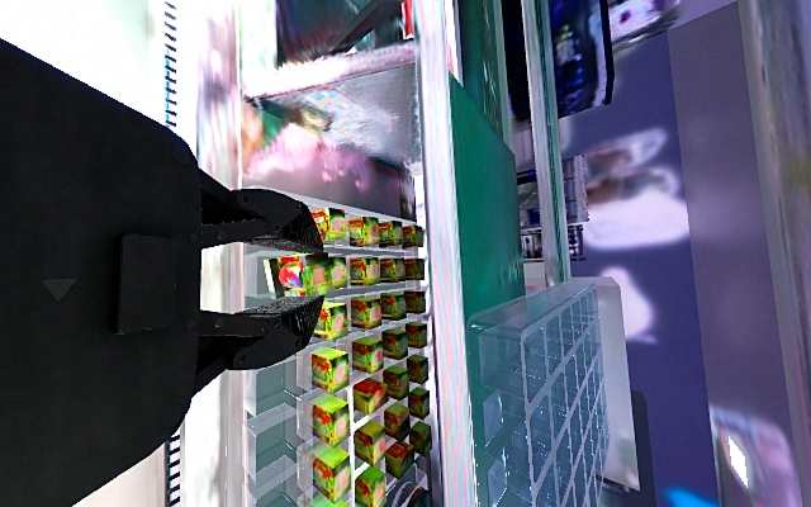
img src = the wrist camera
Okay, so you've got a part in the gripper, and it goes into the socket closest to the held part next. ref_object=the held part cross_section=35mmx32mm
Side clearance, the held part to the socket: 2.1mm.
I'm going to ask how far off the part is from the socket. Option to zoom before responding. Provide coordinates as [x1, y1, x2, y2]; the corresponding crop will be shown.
[220, 220, 350, 350]
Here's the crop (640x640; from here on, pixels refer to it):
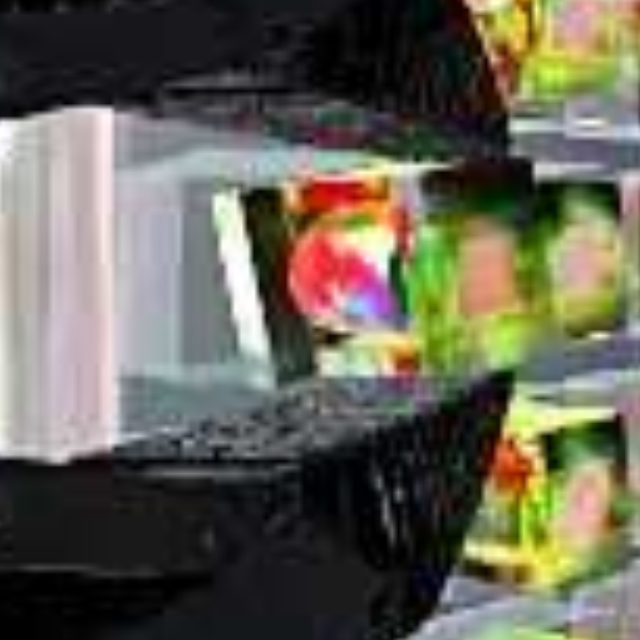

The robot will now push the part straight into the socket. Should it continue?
Not yet. Roll the part 11° clockwise, as seen from its rear end. Then guide it straight in.

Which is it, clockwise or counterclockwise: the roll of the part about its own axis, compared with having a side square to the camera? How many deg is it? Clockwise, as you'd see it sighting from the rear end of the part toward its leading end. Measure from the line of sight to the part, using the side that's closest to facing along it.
Counterclockwise, 12°

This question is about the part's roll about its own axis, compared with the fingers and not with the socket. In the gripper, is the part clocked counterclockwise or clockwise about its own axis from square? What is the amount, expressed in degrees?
Counterclockwise, 11°

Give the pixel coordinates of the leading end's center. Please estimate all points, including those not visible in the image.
(318, 266)

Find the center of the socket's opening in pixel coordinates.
(303, 263)

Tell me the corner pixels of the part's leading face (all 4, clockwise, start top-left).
(213, 212), (385, 180), (410, 314), (243, 362)

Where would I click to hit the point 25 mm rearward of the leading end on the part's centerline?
(396, 265)

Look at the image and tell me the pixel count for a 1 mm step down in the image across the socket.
5.6

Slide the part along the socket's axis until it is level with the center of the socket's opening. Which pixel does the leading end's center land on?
(308, 266)
